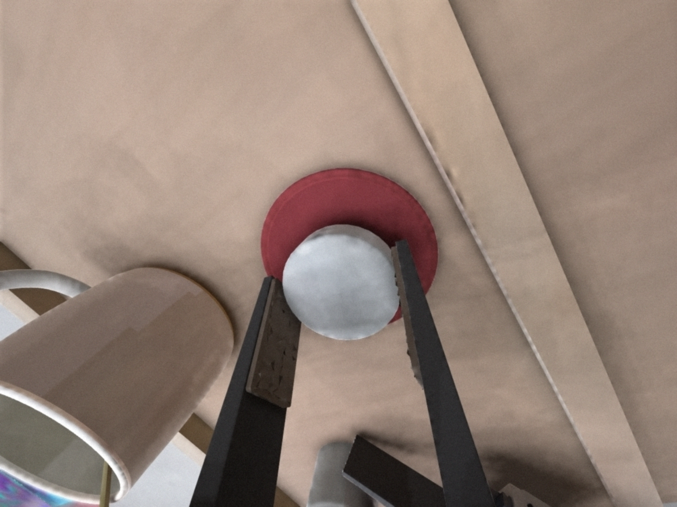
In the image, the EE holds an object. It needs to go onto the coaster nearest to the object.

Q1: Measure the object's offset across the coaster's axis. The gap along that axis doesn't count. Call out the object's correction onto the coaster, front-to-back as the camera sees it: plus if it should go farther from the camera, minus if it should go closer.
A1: -1 mm

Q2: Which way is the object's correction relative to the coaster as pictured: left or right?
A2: Left

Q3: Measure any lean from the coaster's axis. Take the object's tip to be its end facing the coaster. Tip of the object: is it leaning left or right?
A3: Right.

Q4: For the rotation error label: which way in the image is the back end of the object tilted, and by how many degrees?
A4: Left, 2°

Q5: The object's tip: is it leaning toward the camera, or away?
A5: away

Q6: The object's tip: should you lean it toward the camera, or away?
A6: toward

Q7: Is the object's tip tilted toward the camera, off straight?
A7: No.
